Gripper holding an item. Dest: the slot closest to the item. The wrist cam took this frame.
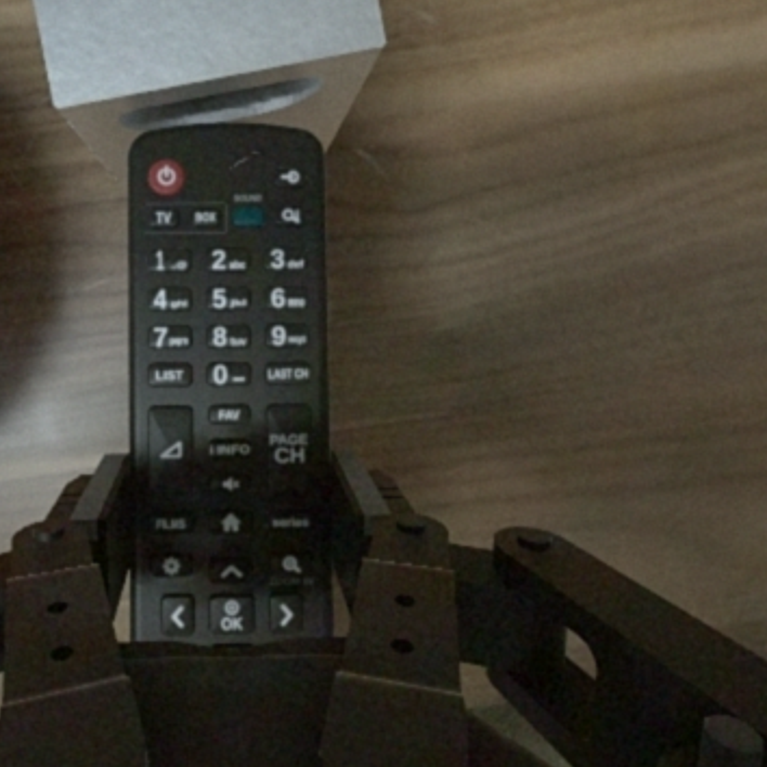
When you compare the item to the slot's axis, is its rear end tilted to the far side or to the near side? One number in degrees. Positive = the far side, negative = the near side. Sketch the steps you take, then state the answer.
If it were straight, the item would be seen about 74° from end-on
It's seen about 73° from end-on
Its rear end leans 74 - 73 = 1° to the near side, so its leading end points to the far side
Final answer: -1
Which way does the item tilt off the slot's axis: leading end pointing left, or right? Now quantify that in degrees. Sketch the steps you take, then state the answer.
Leading end at (226, 127)
50 mm back along its center line: (229, 342)
If it were straight, that would be at (267, 338)
The difference has a component of 38.0 px left
At about 4.29 px/mm, that's 38.0 / 4.29 = 8.9 mm
Its rear end leans asin(8.9 / 50) = 10° that way, so its leading end points right
Final answer: Right, 10°
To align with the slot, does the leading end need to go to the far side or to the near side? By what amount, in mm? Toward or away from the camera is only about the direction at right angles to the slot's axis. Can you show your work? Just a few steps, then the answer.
Leading end at (226, 127), slot at (221, 108)
Gap along the axis ≈ 4.0 mm
Pushed straight in, it lands at (223, 110)
Its miss has a component of 3.0 px to the far side
Scale that way ≈ 1.39 px/mm
Offset = 3.0 / 1.39 = 2.2 mm
Final answer: Near side, 2.2 mm
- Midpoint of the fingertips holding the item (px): (230, 499)
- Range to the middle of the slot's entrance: 15.7 cm
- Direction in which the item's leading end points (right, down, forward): [-0.01, -1.00, 0.00]
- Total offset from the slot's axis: 2.2 mm
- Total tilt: 10°
